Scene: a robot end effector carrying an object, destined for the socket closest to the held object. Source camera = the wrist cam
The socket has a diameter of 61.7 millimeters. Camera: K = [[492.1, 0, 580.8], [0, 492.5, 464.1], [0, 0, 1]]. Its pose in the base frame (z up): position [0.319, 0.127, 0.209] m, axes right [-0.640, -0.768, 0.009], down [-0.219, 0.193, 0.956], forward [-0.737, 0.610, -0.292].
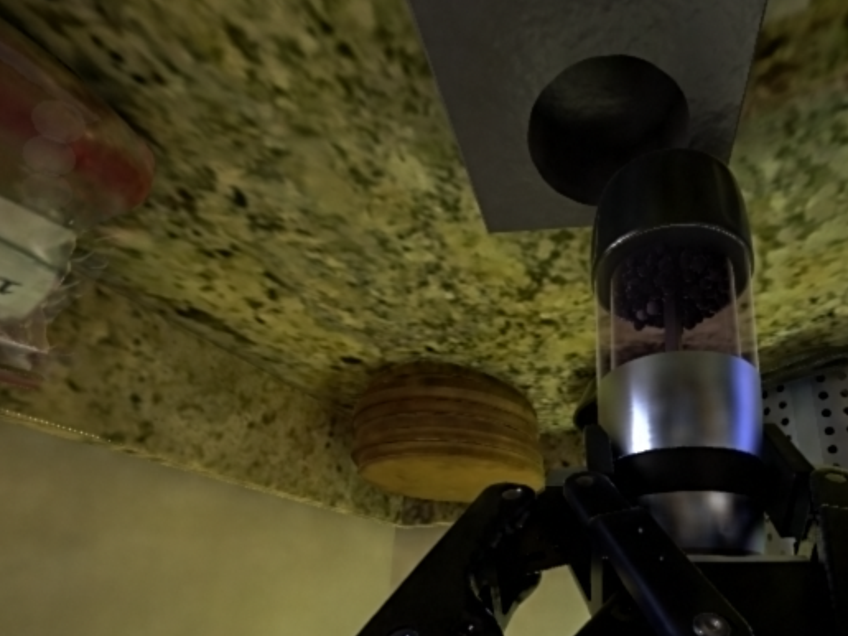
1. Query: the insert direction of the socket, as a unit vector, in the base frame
[0.00, 0.00, -1.00]
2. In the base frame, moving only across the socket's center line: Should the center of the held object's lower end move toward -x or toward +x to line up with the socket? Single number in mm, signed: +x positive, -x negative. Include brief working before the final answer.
Move to the right ≈ -21.0 mm, along [-0.51, -0.86, 0.00]
Move away from the viewer ≈ -17.2 mm, along [-0.86, 0.51, 0.00]
x: -21.0 × -0.51 + -17.2 × -0.86 = 25.5 mm
So: 25.5
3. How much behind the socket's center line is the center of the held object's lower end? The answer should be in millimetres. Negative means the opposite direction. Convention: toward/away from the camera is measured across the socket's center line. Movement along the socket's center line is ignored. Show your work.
Leading end at (666, 206), socket at (608, 142)
Gap along the axis ≈ 17.1 mm
Pushed straight in, it lands at (664, 173)
Its miss has a component of 38.3 px away from the viewer
Scale that way ≈ 2.22 px/mm
Offset = 38.3 / 2.22 = 17.3 mm
So: 17.3
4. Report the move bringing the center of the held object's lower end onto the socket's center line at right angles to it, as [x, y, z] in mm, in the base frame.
[25.5, 9.2, 0.0]
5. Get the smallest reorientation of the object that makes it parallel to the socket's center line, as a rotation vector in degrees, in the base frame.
[1, -1, 0]
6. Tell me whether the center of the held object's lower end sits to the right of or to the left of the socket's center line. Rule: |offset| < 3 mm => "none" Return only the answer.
Right
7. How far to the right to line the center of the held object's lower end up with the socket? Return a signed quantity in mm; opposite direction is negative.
-21.0
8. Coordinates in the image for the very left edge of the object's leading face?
(598, 214)
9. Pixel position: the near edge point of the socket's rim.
(598, 55)
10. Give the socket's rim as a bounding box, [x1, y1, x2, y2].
[527, 54, 690, 206]
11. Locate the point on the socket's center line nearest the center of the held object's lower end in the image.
(609, 177)
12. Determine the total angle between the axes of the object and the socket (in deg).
1°
